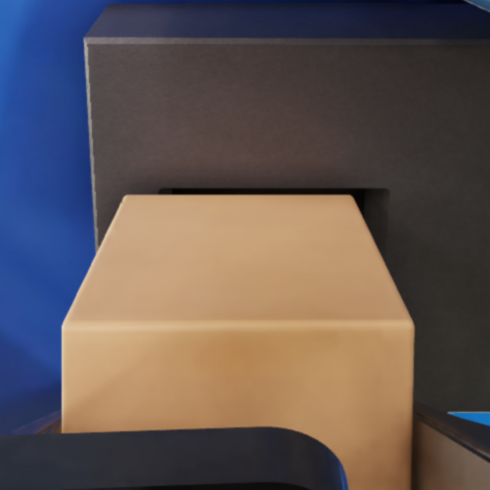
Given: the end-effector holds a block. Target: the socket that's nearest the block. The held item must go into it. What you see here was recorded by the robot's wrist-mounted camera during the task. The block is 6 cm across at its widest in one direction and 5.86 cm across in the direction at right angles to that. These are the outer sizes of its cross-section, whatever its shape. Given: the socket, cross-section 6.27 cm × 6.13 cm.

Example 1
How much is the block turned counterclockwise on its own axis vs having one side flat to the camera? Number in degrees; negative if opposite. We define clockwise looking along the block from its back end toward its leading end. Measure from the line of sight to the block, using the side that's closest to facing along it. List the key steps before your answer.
Across its leading end, its midline runs from (124, 308) to (351, 307)
Square to the camera, that would run from (124, 308) to (351, 306)
So it's rolled about 0°
Answer: 0
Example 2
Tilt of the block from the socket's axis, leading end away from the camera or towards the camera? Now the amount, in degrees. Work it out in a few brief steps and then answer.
If it were straight, the block would be seen about 40° from end-on
It's seen about 29° from end-on
Its back end leans 40 - 29 = 11° towards the camera, so its leading end points away from the camera
Answer: away, 11 degrees
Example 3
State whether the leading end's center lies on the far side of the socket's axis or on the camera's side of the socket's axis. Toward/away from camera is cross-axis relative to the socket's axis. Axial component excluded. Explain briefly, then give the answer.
Leading end at (238, 307), socket at (272, 289)
Gap along the axis ≈ 11.0 mm
Pushed straight in, it lands at (238, 279)
Its miss has a component of 11.9 px towards the camera
Scale that way ≈ 3.13 px/mm
Offset = 11.9 / 3.13 = 3.8 mm
Answer: camera's side
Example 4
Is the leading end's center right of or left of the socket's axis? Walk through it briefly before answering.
Leading end at (238, 307), socket at (272, 289)
Gap along the axis ≈ 11.0 mm
Pushed straight in, it lands at (238, 279)
Its miss has a component of 33.9 px left
Scale that way ≈ 3.64 px/mm
Offset = 33.9 / 3.64 = 9.3 mm
Answer: left
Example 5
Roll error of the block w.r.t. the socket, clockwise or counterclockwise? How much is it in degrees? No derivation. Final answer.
0 degrees
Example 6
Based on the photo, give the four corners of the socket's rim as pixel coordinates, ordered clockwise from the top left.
(158, 188), (390, 188), (377, 382), (163, 384)
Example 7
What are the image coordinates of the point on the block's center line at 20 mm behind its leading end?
(238, 354)
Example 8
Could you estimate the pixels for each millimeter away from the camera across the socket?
3.1
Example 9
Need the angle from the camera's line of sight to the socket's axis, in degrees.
39 degrees
